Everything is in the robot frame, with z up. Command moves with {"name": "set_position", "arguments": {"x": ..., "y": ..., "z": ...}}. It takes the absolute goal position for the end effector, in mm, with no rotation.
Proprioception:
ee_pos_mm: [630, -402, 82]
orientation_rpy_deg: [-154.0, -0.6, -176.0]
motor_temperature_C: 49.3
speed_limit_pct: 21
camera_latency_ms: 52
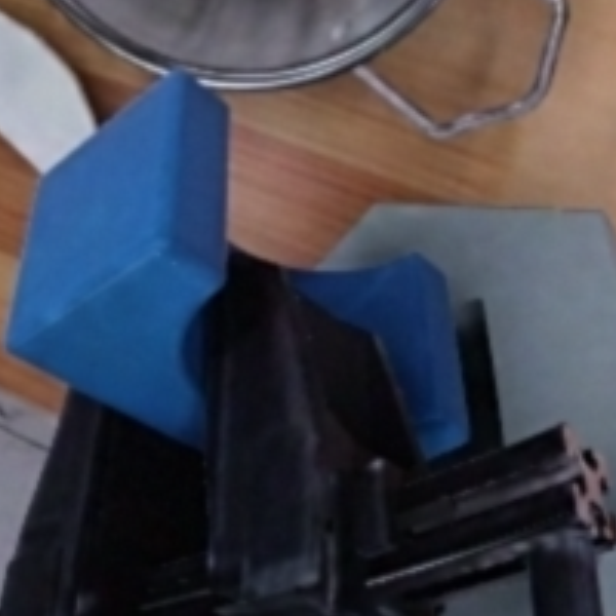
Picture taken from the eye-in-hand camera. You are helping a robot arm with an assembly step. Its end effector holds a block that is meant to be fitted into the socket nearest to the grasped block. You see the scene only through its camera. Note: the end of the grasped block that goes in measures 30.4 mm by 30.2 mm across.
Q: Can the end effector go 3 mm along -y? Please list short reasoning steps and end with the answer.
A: Now at [630, -402, 82]
Move by [0, -3, 0]
x: 630 + 0 = 630
y: -402 - 3 = -405
z: 82 + 0 = 82
Answer: {"name": "set_position", "arguments": {"x": 630, "y": -405, "z": 82}}
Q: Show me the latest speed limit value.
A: 21%
